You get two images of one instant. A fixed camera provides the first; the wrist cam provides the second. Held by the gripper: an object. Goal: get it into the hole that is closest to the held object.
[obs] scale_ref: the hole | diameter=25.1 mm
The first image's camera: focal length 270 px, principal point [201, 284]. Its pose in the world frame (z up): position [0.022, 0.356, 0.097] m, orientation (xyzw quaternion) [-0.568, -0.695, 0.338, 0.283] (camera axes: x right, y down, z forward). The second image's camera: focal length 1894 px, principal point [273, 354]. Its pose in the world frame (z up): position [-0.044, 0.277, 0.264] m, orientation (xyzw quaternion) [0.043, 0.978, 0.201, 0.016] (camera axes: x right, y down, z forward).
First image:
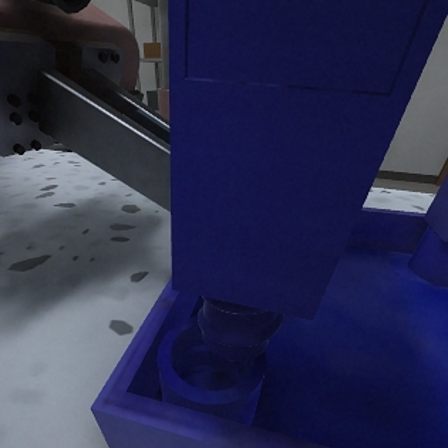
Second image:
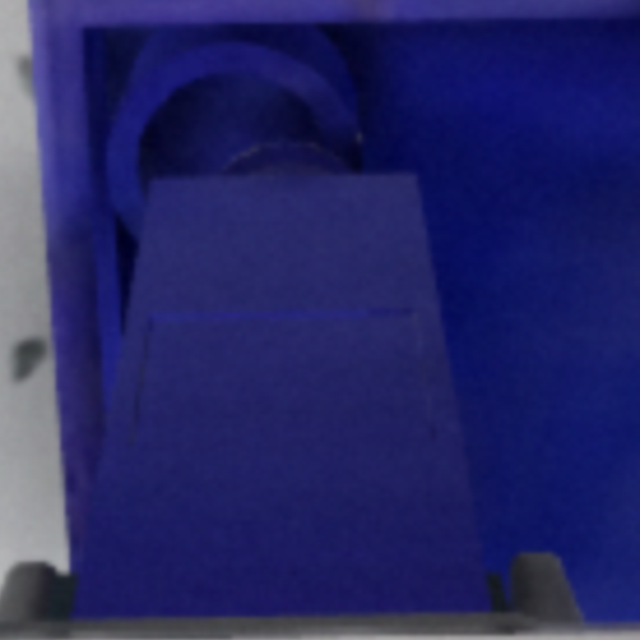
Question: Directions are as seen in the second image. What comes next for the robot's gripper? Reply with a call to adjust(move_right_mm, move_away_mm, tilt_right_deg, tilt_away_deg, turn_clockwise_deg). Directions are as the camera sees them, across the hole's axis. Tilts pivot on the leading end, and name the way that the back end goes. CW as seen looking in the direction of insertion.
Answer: adjust(-7.1, -5.0, -1, -3, 0)
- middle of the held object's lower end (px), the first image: [234, 334]
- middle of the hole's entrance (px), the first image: [211, 352]
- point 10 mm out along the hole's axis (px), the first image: [213, 329]
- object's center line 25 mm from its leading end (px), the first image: [248, 268]
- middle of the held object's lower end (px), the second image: [287, 214]
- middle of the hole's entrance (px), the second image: [234, 167]
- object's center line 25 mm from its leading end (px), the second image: [286, 294]
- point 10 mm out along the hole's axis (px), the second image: [231, 191]
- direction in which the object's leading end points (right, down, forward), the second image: [0.01, -0.44, 0.90]
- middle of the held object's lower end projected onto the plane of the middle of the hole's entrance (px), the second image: [287, 208]
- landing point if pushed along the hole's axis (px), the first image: [234, 339]
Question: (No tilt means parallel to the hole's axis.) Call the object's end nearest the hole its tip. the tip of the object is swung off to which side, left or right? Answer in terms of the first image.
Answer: left
